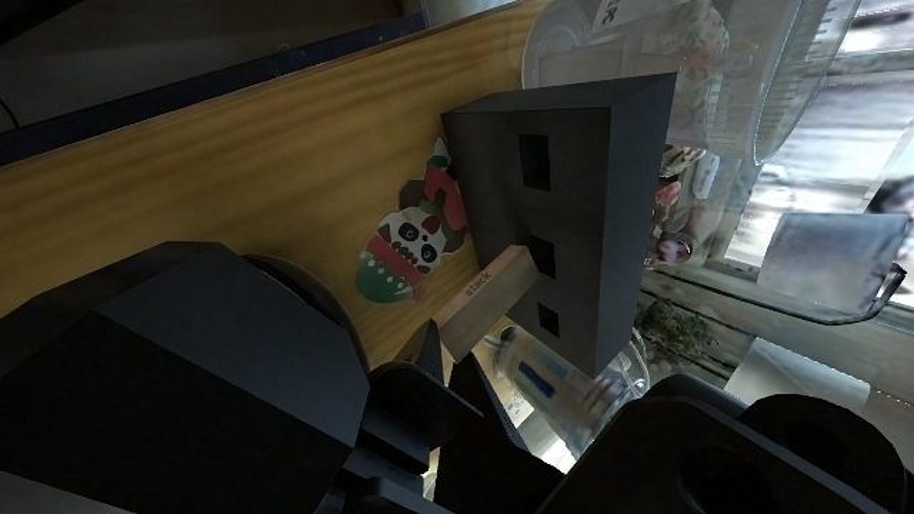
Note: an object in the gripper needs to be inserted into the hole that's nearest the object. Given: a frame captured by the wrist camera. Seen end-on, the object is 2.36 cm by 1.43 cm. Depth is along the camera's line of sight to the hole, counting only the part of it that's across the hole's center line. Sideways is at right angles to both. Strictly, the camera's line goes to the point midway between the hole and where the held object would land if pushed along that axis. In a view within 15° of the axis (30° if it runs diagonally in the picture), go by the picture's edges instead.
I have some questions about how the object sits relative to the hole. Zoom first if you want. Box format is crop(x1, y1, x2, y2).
crop(400, 190, 610, 400)
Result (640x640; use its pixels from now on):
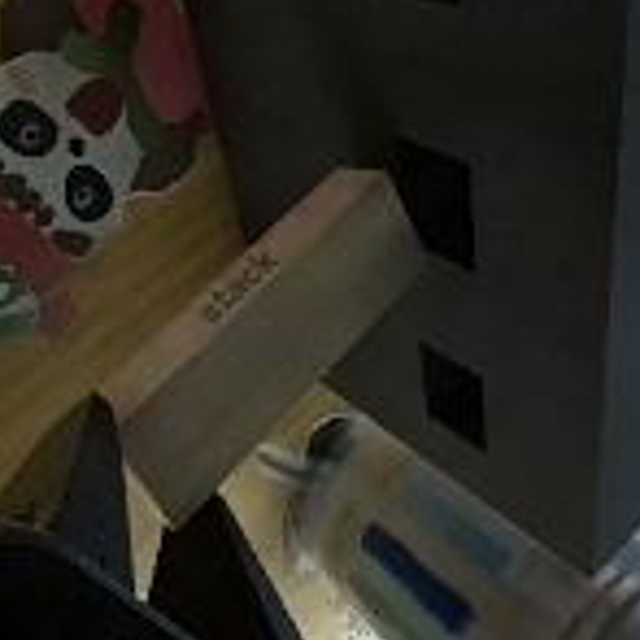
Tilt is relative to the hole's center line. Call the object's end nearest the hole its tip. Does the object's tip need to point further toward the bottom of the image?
Yes
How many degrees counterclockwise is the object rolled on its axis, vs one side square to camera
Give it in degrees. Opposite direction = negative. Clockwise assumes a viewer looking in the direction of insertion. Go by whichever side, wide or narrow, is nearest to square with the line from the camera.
-35
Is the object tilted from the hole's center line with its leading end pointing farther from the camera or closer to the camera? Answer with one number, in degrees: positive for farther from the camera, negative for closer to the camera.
1
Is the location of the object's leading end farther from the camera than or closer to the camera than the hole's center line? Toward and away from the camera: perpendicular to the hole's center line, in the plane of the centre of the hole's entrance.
farther
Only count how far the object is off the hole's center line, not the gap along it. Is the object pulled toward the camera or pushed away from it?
pushed
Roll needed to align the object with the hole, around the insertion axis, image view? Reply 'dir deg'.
cw 17
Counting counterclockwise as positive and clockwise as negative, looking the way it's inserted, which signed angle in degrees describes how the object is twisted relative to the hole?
17°
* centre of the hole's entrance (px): (435, 204)
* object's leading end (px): (383, 214)
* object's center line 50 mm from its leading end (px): (219, 376)
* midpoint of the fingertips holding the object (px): (131, 458)
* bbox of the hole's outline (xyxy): [394, 134, 476, 274]
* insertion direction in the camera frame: [0.78, -0.50, 0.36]
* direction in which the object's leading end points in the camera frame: [0.70, -0.59, 0.40]
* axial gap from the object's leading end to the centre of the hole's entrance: 6.9 mm
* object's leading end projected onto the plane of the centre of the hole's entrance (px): (405, 198)
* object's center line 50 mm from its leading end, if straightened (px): (196, 351)
